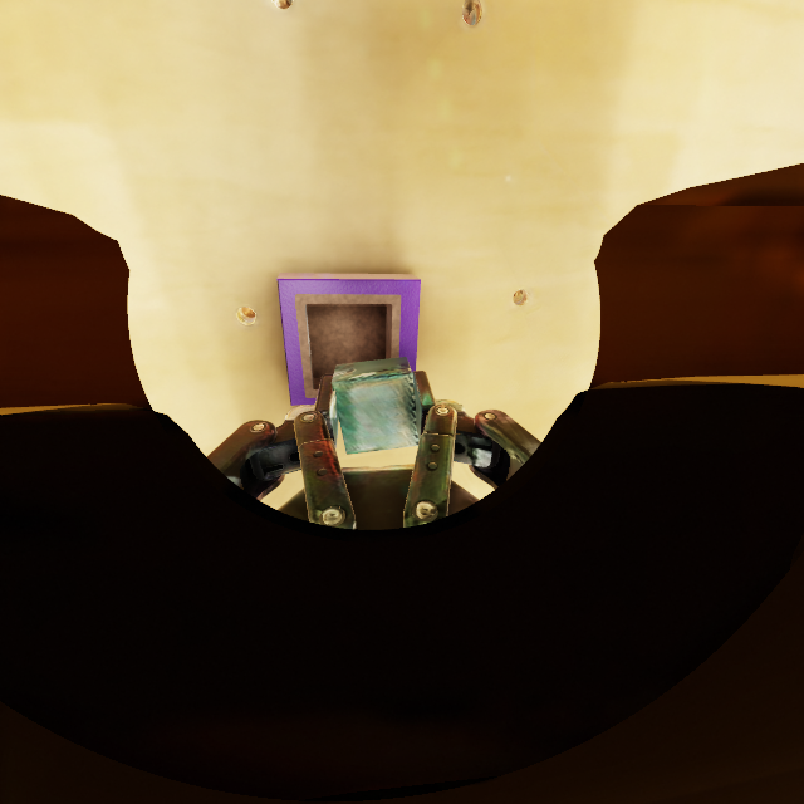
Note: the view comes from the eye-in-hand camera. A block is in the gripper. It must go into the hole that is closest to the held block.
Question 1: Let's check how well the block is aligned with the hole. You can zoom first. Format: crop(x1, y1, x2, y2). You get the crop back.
crop(270, 240, 530, 500)
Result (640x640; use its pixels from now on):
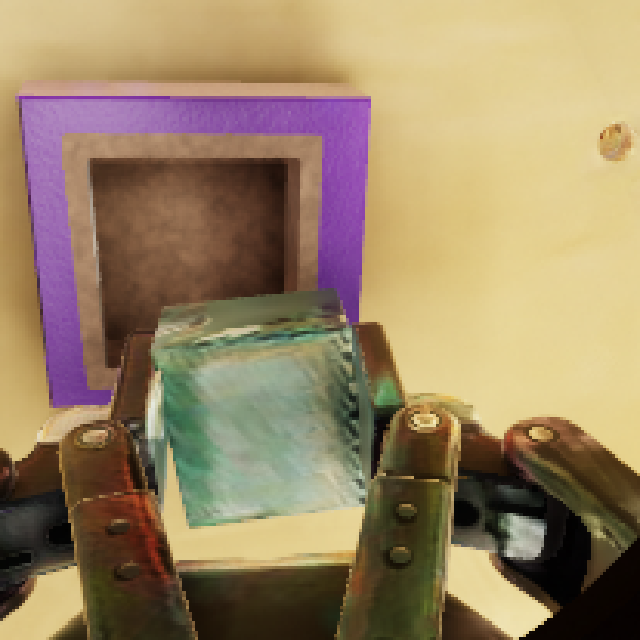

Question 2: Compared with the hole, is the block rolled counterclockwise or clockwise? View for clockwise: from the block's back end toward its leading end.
Counterclockwise

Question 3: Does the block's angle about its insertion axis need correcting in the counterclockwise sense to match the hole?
No.

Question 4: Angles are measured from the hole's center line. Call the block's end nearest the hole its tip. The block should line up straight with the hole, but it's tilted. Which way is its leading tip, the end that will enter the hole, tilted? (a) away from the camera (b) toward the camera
a

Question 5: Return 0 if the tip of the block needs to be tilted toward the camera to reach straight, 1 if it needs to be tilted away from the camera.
0

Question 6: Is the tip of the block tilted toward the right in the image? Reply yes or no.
yes

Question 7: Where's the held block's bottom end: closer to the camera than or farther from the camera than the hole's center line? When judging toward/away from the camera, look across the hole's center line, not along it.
Farther

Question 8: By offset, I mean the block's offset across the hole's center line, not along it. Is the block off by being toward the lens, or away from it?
Away from the lens, 27.2 mm.

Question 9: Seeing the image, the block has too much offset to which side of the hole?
The right

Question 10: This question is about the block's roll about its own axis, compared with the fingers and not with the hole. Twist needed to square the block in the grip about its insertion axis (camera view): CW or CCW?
CW

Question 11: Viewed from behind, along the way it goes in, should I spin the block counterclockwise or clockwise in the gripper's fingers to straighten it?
clockwise

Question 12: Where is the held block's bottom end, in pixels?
(261, 379)

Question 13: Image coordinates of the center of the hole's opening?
(198, 266)

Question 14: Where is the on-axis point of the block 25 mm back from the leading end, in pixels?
(263, 429)

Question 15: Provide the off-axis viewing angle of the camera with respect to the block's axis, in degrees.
24°

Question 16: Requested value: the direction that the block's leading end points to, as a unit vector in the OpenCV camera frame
[-0.08, -0.42, 0.90]

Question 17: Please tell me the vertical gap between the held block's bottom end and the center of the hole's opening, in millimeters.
6.6 mm

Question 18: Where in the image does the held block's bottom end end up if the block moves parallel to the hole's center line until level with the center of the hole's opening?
(257, 367)

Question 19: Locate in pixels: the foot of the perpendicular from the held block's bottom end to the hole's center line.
(201, 276)
